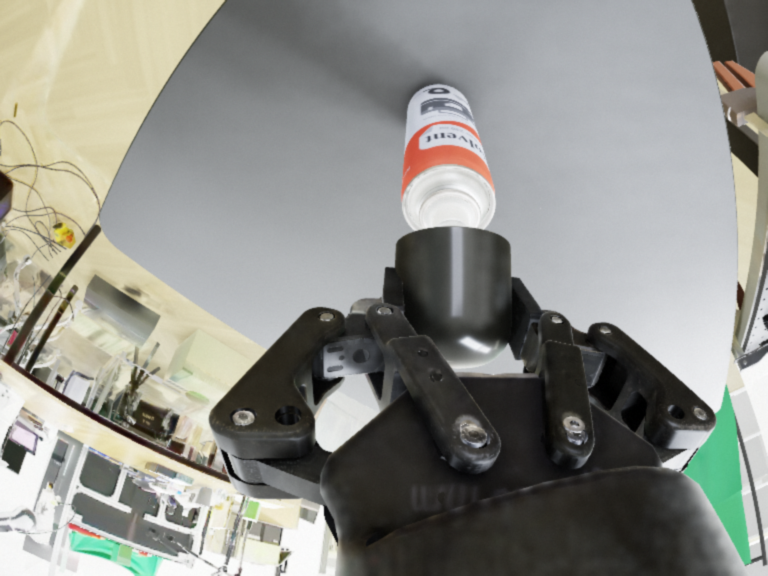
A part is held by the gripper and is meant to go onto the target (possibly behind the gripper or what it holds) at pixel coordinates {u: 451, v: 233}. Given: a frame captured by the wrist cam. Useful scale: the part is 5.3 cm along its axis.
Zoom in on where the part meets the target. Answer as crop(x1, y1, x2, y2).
crop(310, 200, 560, 450)
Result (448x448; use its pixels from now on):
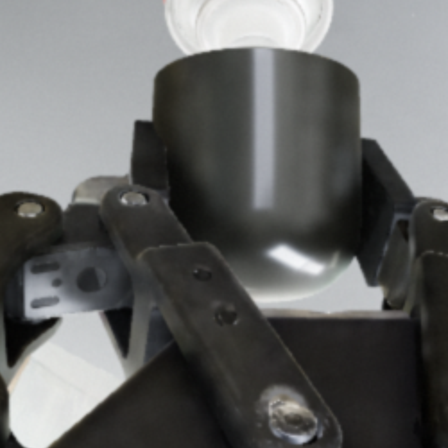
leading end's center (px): [256, 87]
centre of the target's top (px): [253, 60]
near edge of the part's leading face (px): [247, 46]
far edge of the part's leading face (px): [262, 117]
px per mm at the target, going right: 3.7
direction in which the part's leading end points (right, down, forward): [0.06, -0.97, 0.23]
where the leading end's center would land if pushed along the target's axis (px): [253, 49]
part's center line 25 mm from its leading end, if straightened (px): [262, 160]
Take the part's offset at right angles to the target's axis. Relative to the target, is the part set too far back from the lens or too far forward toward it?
Too far forward toward the lens, 3.8 mm.
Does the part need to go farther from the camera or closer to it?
Farther from the camera, by 3.8 mm.
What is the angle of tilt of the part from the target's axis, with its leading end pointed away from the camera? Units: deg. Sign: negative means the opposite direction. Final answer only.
-28
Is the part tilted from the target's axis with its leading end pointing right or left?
right
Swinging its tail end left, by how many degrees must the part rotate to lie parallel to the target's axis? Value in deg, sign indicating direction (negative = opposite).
-5
